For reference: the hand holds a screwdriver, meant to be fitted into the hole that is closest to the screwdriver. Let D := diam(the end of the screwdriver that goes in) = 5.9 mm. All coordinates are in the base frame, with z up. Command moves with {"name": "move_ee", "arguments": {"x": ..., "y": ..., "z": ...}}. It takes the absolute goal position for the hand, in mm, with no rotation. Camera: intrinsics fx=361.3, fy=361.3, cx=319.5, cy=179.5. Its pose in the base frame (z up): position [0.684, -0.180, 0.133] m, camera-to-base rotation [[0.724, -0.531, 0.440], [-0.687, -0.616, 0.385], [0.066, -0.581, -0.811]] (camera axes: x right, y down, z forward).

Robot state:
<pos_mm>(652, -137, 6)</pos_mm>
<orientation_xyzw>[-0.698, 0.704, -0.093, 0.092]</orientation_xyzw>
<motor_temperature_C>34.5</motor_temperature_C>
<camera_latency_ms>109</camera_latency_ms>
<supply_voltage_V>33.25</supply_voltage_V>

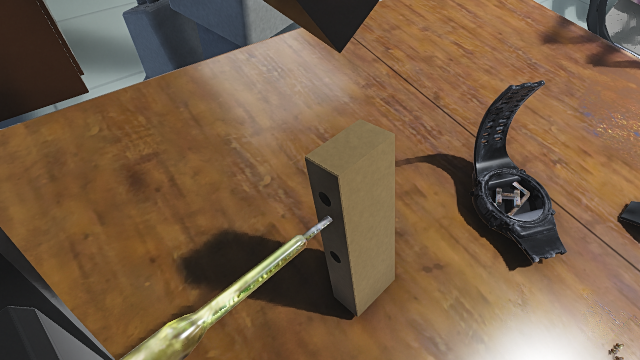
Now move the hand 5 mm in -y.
{"name": "move_ee", "arguments": {"x": 652, "y": -142, "z": 6}}
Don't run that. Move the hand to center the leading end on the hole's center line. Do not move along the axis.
{"name": "move_ee", "arguments": {"x": 652, "y": -130, "z": 9}}
